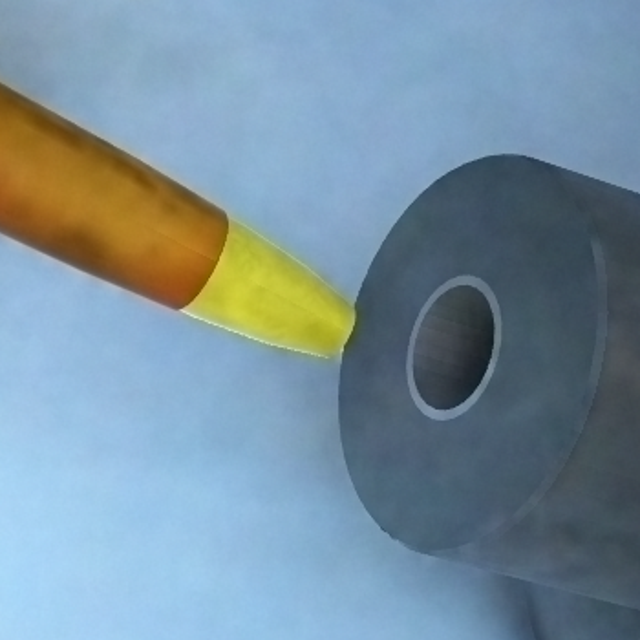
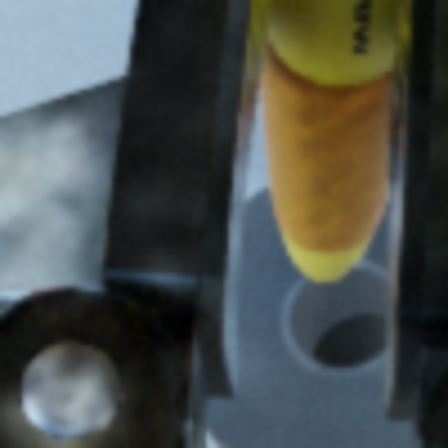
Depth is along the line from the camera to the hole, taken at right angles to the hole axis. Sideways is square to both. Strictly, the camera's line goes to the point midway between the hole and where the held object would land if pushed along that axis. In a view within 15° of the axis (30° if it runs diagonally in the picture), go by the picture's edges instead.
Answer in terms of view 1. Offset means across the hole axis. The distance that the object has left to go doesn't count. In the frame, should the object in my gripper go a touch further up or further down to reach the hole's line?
up

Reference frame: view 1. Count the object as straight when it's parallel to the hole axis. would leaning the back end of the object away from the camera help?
no

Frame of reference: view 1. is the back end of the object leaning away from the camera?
yes

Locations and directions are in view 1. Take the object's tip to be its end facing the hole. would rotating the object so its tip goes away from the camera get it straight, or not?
yes

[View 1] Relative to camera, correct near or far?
Near

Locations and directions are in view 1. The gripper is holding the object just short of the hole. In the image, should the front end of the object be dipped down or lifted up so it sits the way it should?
up

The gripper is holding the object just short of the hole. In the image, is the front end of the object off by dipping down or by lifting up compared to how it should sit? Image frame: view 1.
down
